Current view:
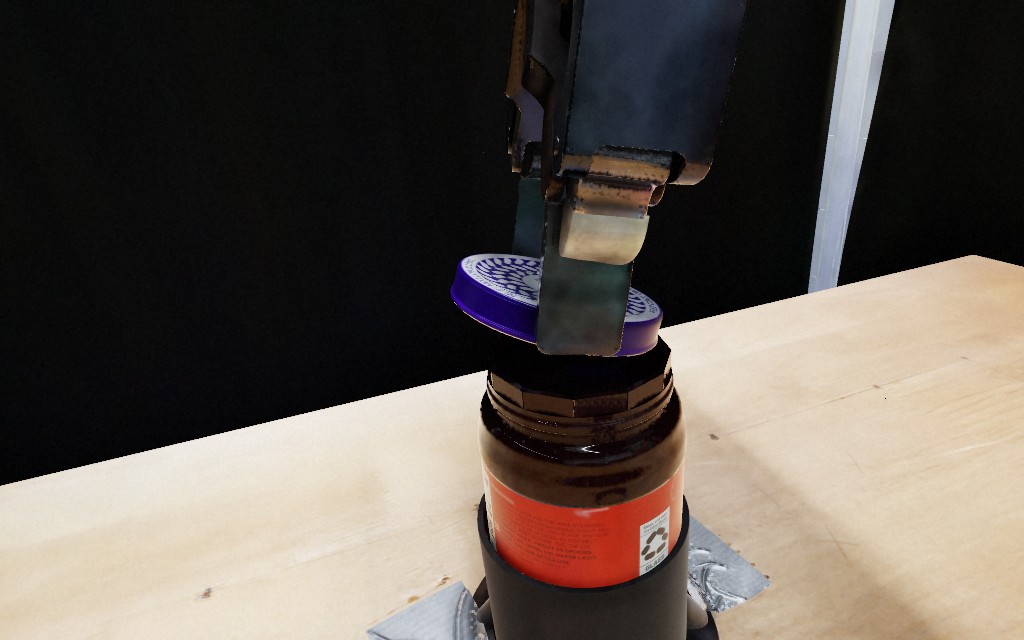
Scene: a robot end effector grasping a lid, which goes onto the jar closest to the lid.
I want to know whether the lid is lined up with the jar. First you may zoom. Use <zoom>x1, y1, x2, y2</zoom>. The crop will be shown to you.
<zoom>340, 150, 740, 550</zoom>
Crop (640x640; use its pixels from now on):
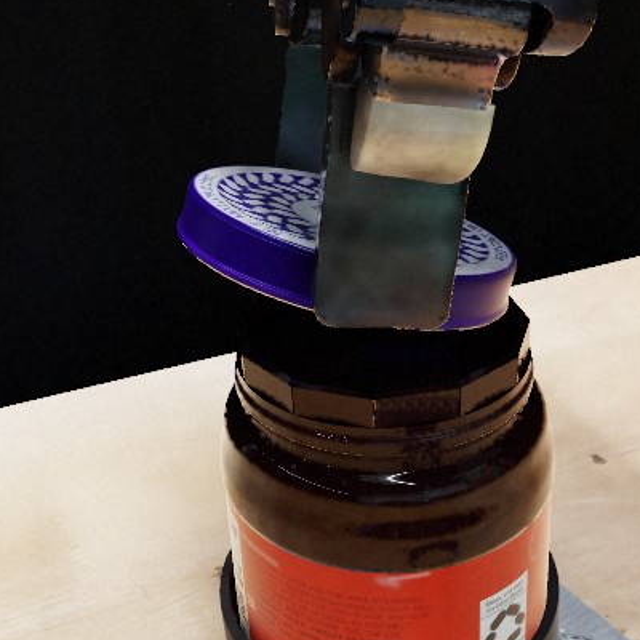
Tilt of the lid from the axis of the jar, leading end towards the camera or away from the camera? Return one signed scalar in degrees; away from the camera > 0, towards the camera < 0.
-7
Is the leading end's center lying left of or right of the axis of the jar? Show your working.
Leading end at [341, 259], jar at [379, 320]
Gap along the axis ≈ 14.2 mm
Pushed straight on, it lands at [344, 323]
Its miss has a component of 34.8 px left
Scale that way ≈ 4.93 px/mm
Offset = 34.8 / 4.93 = 7.1 mm
Answer: left
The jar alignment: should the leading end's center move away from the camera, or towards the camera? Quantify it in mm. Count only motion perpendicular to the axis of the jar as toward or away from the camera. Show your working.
Leading end at [341, 259], jar at [379, 320]
Gap along the axis ≈ 14.2 mm
Pushed straight on, it lands at [344, 323]
Its miss has a component of 2.2 px towards the camera
Scale that way ≈ 2.28 px/mm
Offset = 2.2 / 2.28 = 1.0 mm
Answer: away, 1.0 mm
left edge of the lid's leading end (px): [178, 221]
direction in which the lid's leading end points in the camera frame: [-0.21, 0.93, 0.31]
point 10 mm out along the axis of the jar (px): [377, 275]
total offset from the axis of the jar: 7.1 mm
